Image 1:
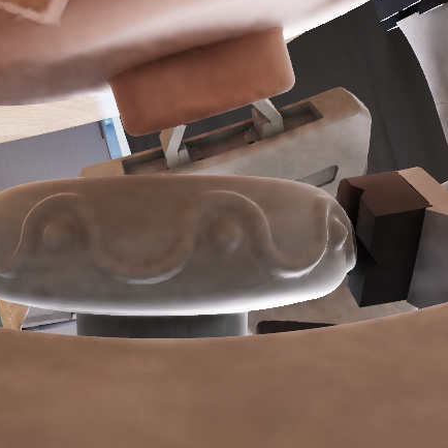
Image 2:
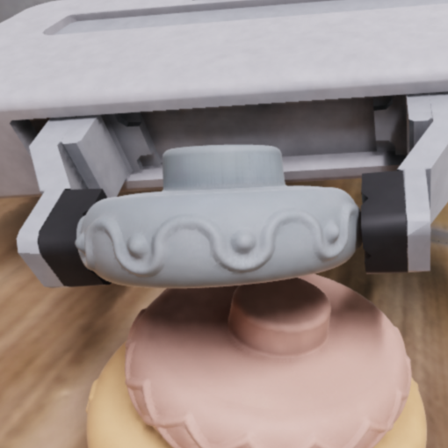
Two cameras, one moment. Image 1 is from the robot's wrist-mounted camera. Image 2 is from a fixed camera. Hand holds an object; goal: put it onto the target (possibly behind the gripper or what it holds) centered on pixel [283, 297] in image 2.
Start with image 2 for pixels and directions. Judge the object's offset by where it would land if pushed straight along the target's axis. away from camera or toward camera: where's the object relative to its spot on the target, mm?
toward camera, 10.1 mm
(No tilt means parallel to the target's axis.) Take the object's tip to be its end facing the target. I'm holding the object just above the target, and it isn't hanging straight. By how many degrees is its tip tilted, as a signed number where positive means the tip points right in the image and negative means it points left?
11°
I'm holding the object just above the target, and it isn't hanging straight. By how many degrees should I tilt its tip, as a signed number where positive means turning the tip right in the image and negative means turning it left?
-11°
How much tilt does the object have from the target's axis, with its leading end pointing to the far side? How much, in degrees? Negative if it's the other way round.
-22
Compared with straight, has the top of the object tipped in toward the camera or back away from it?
It has tipped 22 degrees back away from the camera.
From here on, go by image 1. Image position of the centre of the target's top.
(213, 115)
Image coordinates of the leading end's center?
(160, 208)
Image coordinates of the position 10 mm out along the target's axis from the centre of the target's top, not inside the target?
(232, 179)
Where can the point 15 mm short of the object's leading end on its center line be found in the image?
(161, 295)
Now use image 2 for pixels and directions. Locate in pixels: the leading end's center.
(231, 267)
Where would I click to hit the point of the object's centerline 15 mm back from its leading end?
(226, 202)
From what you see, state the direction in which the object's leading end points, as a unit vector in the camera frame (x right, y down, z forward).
[0.04, 0.99, 0.13]
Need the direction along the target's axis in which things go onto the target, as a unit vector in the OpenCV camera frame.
[-0.20, 0.87, 0.45]
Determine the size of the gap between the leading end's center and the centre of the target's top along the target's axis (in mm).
13.0
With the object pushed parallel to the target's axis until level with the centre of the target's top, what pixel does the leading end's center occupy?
(227, 313)
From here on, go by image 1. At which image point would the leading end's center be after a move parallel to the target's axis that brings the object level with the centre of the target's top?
(139, 135)
